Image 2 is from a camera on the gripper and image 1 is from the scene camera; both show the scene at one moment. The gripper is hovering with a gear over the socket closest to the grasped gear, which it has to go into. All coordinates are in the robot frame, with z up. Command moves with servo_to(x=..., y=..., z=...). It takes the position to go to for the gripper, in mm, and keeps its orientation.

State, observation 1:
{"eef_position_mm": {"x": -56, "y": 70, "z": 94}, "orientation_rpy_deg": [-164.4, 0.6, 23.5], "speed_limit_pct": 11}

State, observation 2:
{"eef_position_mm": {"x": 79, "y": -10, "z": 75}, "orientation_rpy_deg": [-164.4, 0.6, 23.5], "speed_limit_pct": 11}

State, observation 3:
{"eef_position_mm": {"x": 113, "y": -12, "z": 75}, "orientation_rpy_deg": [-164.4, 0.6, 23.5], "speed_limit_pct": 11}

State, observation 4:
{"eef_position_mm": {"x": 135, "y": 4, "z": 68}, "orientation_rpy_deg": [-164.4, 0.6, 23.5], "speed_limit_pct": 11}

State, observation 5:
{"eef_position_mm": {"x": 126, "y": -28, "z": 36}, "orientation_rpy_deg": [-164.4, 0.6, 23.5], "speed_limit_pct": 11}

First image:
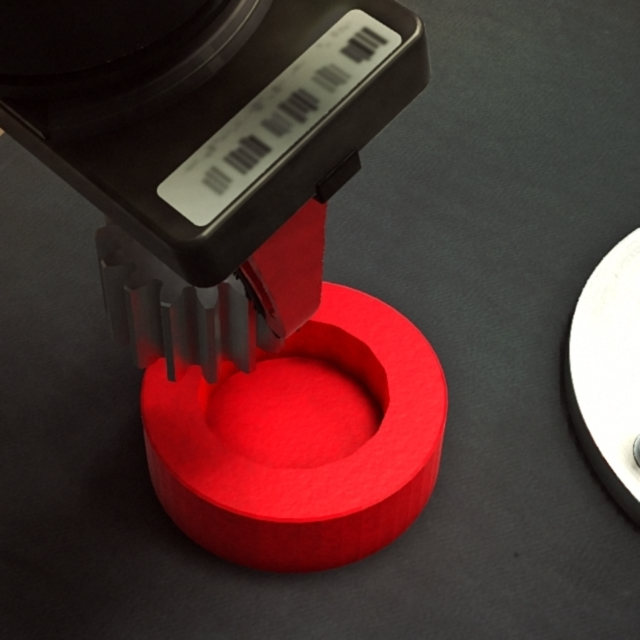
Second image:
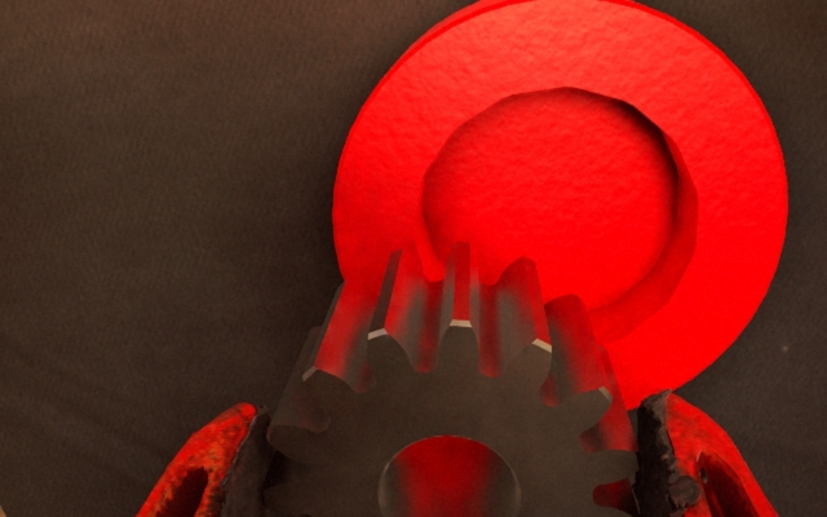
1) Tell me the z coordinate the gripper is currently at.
36
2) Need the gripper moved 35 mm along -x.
servo_to(x=91, y=-28, z=36)
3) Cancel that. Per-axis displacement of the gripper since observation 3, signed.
{"x": 13, "y": -16, "z": -39}
